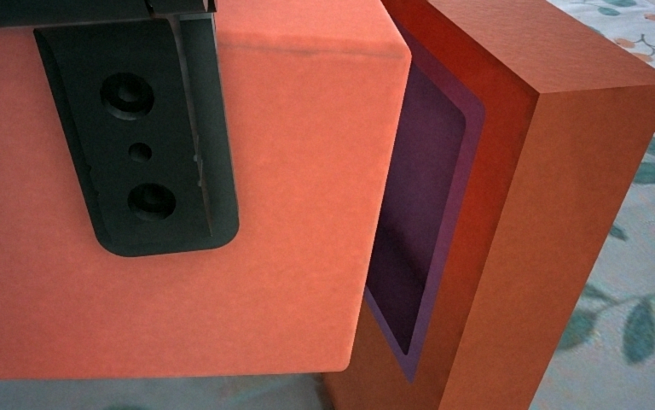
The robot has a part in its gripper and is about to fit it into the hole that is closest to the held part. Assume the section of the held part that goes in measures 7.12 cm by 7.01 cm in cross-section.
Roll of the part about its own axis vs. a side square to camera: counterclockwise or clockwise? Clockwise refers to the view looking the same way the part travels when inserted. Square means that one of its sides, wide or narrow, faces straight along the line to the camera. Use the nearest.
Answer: clockwise
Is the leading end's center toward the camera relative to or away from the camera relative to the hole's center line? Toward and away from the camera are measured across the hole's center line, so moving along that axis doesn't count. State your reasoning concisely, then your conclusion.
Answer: Leading end at (347, 139), hole at (373, 168)
Gap along the axis ≈ 19.4 mm
Pushed straight in, it lands at (427, 131)
Its miss has a component of 57.6 px toward the camera
Scale that way ≈ 1.69 px/mm
Offset = 57.6 / 1.69 = 34.1 mm
So: toward
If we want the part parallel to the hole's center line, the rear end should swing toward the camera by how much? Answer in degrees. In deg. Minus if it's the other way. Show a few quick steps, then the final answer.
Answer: If it were straight, the part would be seen about 69° from end-on
It's seen about 79° from end-on
Its rear end leans 79 - 69 = 10° away from the camera, so its leading end points toward the camera
So: 10
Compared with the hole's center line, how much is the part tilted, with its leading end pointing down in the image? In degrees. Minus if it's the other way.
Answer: 8
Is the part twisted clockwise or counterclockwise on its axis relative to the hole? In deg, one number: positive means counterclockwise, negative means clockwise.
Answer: 1
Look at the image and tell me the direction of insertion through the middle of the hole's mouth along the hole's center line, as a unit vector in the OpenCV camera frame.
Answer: [0.94, -0.12, 0.32]
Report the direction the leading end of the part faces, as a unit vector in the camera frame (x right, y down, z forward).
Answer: [0.99, 0.02, 0.17]
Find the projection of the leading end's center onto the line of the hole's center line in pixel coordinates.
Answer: (306, 175)
